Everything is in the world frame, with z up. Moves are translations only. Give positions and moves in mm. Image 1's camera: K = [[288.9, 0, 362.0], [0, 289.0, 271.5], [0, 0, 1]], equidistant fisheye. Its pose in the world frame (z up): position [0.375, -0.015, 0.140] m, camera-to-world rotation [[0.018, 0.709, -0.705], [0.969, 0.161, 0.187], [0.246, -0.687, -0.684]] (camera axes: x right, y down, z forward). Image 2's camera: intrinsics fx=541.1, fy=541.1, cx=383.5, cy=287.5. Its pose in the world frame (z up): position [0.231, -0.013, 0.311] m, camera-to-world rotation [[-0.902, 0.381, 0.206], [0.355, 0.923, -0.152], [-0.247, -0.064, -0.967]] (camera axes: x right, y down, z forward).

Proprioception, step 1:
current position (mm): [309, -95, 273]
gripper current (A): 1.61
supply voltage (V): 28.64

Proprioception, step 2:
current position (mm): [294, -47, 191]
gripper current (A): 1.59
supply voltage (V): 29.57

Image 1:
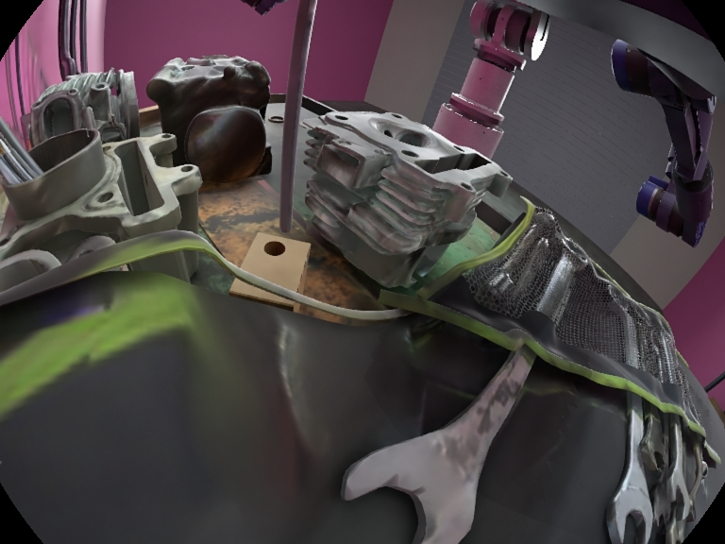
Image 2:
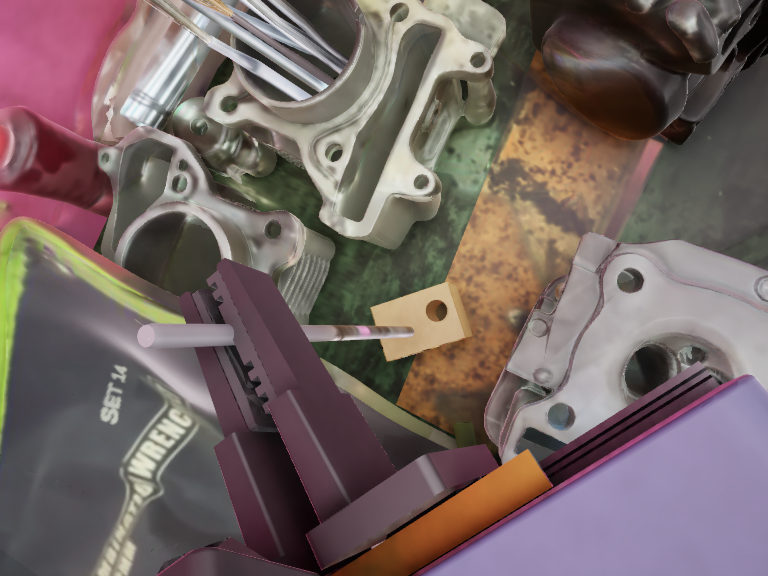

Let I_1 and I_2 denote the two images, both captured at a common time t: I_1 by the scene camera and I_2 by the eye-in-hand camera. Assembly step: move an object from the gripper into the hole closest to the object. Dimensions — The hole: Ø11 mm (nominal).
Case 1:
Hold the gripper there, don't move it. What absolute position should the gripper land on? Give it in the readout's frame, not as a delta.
[294, -47, 191]
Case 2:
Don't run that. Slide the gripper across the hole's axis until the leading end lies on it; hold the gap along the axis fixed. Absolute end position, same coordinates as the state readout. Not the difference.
[282, -53, 191]
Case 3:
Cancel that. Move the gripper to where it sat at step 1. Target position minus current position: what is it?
[15, -48, 82]
